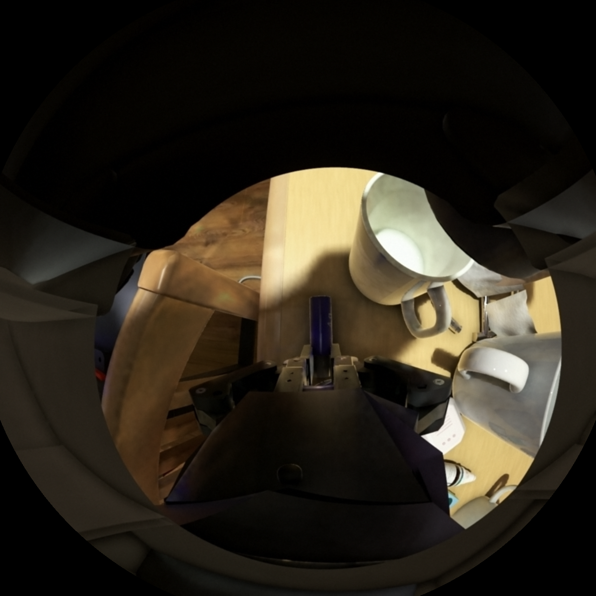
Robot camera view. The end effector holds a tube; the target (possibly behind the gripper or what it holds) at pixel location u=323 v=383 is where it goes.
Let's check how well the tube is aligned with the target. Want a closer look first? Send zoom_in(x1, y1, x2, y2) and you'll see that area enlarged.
zoom_in(260, 320, 360, 420)
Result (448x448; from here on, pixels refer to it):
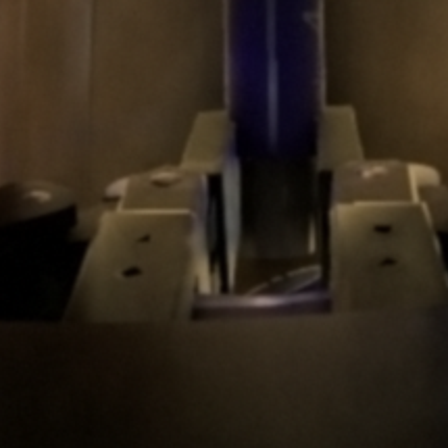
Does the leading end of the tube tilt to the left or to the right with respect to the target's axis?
left
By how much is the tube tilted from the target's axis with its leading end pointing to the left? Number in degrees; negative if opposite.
20.7
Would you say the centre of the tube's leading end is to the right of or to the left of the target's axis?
right
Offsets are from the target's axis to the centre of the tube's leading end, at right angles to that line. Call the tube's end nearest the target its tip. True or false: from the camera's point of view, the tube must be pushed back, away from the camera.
True
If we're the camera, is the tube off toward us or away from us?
toward us
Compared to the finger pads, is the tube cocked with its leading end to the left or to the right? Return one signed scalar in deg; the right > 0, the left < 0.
-1.5
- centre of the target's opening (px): (283, 284)
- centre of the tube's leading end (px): (277, 252)
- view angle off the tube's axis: 80.4°
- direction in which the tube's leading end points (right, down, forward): [0.01, 0.98, -0.19]
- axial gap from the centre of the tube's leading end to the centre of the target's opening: 7.3 mm
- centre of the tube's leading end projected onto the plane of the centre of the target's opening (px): (291, 288)
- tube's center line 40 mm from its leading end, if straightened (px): (197, 51)
